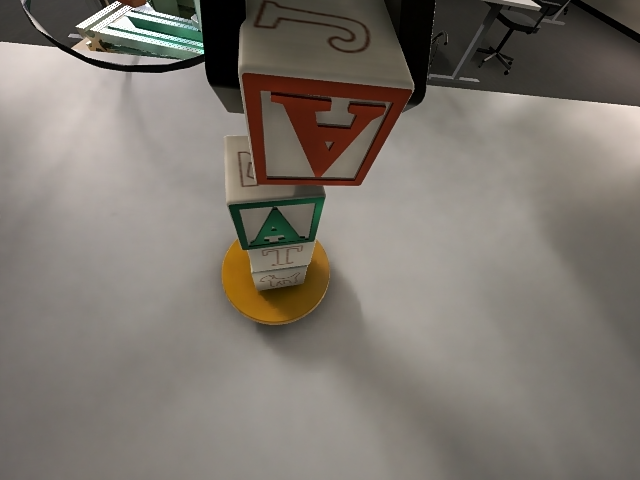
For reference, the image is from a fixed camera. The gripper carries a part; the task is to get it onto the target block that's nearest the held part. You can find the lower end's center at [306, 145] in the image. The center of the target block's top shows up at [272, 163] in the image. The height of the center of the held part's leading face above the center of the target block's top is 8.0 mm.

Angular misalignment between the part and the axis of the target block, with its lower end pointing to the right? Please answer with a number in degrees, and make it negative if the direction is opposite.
-1
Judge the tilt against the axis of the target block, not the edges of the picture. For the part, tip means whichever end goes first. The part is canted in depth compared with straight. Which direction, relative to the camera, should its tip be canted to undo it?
Toward the camera
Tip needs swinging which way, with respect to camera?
Toward the camera.
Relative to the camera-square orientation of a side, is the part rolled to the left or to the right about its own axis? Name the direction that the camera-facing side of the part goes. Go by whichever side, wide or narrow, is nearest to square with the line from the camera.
right
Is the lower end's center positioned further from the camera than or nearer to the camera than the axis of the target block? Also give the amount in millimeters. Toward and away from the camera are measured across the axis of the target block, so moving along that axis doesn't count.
further, 0.3 mm
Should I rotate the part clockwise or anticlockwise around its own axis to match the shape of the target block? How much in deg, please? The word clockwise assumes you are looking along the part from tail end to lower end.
anticlockwise, 6 deg
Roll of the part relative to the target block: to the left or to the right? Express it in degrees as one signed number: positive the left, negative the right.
6
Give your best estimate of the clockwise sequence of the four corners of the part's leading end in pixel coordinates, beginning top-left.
[255, 105], [347, 112], [361, 187], [255, 186]
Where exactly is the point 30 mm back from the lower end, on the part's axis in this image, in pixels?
[324, 24]
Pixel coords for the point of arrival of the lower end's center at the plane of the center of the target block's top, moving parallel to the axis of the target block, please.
[304, 165]
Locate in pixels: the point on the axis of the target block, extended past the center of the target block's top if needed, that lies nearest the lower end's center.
[271, 142]
